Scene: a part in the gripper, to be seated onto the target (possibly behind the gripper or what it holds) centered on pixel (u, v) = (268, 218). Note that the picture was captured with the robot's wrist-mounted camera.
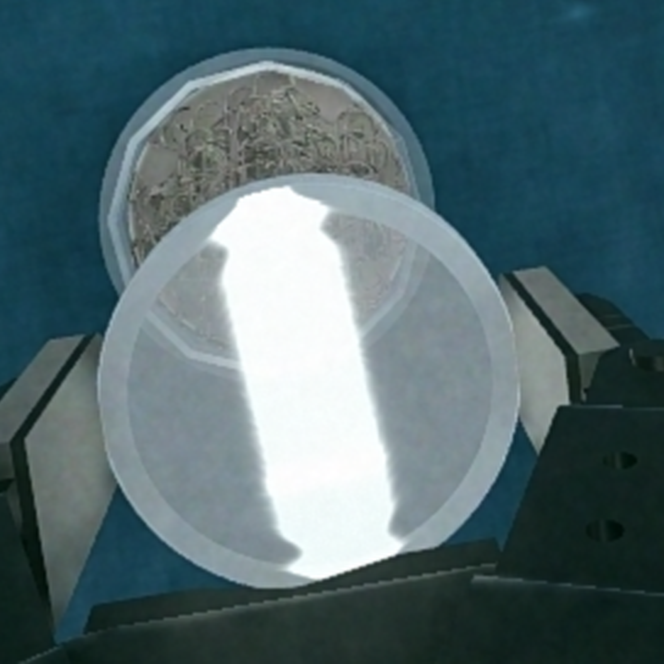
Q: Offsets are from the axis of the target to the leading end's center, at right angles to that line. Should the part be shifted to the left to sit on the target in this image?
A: Yes

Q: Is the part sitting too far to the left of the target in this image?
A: No

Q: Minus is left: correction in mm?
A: -8 mm

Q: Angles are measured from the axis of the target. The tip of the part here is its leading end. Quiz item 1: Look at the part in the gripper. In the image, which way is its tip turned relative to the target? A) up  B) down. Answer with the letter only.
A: A

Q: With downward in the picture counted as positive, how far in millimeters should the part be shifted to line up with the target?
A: -20 mm
